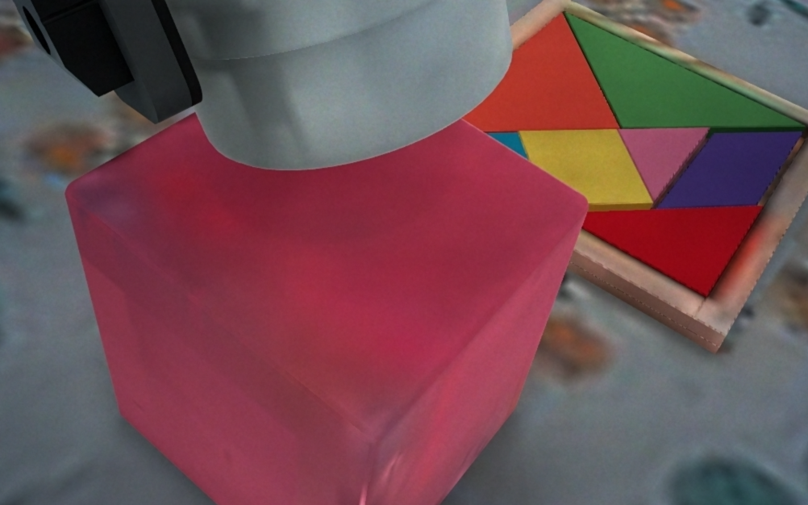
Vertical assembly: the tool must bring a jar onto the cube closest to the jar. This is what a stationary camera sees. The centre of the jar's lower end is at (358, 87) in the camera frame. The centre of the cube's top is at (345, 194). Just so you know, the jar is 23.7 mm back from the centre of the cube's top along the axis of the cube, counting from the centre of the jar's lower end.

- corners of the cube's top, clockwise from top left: (52, 183), (329, 32), (613, 204), (371, 442)
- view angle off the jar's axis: 67.6 degrees
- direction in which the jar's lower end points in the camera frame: [0.25, 0.79, 0.56]
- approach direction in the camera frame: [-0.12, 0.66, 0.74]
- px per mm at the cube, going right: 5.6
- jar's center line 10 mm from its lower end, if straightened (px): (363, 33)
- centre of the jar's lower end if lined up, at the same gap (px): (355, 86)
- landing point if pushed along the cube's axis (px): (348, 194)
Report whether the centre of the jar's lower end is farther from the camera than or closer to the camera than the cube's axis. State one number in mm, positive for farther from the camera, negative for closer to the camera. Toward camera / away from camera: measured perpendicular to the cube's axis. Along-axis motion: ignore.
0.0
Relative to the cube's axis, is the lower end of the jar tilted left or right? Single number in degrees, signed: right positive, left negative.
21.6
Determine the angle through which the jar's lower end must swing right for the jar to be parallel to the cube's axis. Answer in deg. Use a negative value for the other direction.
-21.6
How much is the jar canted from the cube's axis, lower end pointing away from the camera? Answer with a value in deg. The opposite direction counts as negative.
-12.7
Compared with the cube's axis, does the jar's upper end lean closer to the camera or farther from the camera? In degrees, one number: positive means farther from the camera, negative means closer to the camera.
12.7
